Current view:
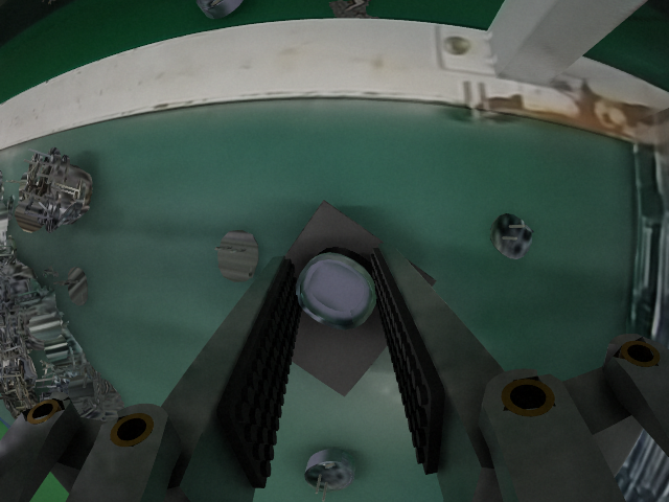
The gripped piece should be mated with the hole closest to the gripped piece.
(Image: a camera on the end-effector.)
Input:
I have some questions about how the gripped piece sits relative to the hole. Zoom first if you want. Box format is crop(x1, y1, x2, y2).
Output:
crop(280, 180, 440, 340)
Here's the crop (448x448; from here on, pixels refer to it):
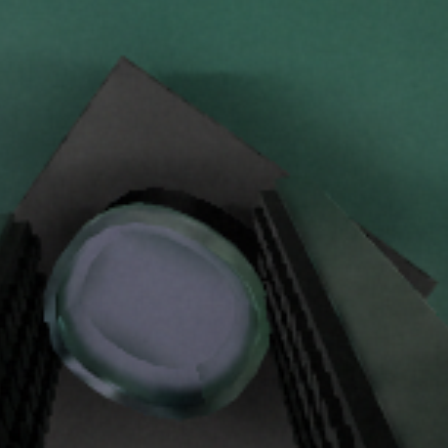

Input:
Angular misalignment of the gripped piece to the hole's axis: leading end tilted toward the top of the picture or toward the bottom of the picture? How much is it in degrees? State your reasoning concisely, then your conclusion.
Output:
Leading end at (159, 298)
10 mm back along its center line: (157, 313)
If it were straight, that would be at (151, 311)
The difference has a component of 1.4 px toward the bottom of the picture
At about 8.2 px/mm, that's 1.4 / 8.2 = 0.2 mm
Its tail end leans asin(0.2 / 10) = 1° that way, so its leading end points toward the top of the picture
Final answer: up, 1°

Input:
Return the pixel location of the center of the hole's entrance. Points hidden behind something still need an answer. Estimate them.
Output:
(174, 289)

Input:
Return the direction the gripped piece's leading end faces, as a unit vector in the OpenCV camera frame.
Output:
[0.02, -0.07, 1.00]

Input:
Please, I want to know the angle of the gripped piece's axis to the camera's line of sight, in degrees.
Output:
10°

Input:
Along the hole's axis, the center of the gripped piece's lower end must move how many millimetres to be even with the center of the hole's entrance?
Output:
Unclear from nearly end-on: probably 0 to 11 mm. A side view would settle it.

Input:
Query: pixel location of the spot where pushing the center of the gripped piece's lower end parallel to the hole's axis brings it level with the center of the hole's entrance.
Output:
(162, 293)
